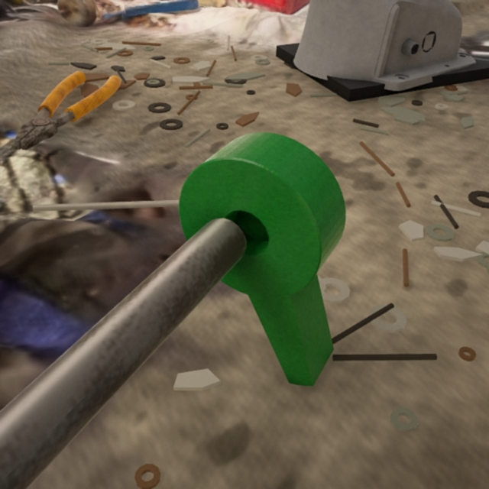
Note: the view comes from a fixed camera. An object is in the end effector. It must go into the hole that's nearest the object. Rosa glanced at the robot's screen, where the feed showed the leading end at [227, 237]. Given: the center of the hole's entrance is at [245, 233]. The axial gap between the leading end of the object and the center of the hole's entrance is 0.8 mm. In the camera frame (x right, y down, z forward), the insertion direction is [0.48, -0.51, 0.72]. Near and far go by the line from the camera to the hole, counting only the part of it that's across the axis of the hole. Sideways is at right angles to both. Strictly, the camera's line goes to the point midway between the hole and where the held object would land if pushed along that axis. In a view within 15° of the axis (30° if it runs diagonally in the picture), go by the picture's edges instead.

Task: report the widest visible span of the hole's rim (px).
53 px
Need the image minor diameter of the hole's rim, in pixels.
38 px
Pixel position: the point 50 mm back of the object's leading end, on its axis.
[161, 302]
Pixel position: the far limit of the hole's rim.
[232, 246]
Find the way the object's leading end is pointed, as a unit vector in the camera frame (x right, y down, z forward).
[0.49, -0.52, 0.70]
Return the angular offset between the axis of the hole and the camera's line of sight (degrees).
43 degrees
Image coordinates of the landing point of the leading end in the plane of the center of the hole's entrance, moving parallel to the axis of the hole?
[228, 236]
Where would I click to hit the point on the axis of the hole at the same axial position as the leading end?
[244, 234]
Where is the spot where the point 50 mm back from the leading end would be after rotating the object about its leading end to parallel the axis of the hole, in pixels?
[162, 301]
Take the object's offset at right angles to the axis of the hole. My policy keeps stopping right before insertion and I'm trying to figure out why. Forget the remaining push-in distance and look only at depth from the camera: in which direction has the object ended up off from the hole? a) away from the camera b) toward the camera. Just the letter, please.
a
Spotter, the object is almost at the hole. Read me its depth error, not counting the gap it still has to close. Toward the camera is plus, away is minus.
-9 mm
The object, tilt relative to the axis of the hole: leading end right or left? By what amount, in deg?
0 degrees
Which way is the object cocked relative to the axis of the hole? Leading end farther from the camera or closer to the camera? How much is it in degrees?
Closer, 1 degree
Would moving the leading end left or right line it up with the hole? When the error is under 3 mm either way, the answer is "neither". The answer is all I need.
Right
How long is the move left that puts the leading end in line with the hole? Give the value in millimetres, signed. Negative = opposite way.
-5
